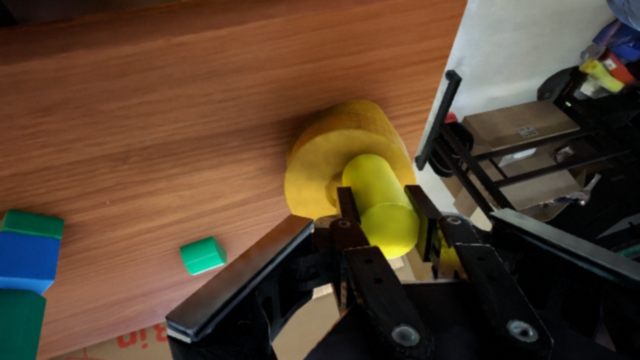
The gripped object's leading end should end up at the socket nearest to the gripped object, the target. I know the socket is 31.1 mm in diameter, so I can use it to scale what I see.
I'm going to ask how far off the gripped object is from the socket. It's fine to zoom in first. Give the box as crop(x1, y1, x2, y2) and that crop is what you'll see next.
crop(250, 80, 470, 300)
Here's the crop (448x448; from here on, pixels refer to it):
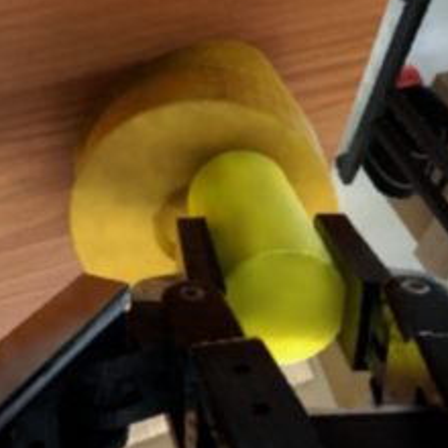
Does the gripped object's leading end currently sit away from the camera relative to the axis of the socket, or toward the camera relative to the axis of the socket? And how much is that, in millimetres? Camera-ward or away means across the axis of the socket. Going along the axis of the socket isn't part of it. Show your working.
Leading end at [238, 197], socket at [201, 226]
Gap along the axis ≈ 2.7 mm
Pushed straight in, it lands at [237, 192]
Its miss has a component of 31.9 px toward the camera
Scale that way ≈ 2.84 px/mm
Offset = 31.9 / 2.84 = 11.2 mm
So: toward, 11.2 mm
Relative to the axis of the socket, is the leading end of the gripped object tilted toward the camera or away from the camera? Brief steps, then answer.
Leading end at [238, 197]
50 mm back along its center line: [269, 289]
If it were straight, that would be at [249, 301]
The difference has a component of 10.7 px toward the camera
At about 3.47 px/mm, that's 10.7 / 3.47 = 3.1 mm
Its rear end leans asin(3.1 / 50) = 4° that way, so its leading end points away from the camera
So: away
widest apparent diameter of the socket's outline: 101 px
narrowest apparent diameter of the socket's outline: 86 px
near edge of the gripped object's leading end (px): [235, 150]
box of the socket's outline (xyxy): [151, 182, 252, 268]
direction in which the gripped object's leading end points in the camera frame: [-0.02, -0.43, 0.90]
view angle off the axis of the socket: 32°
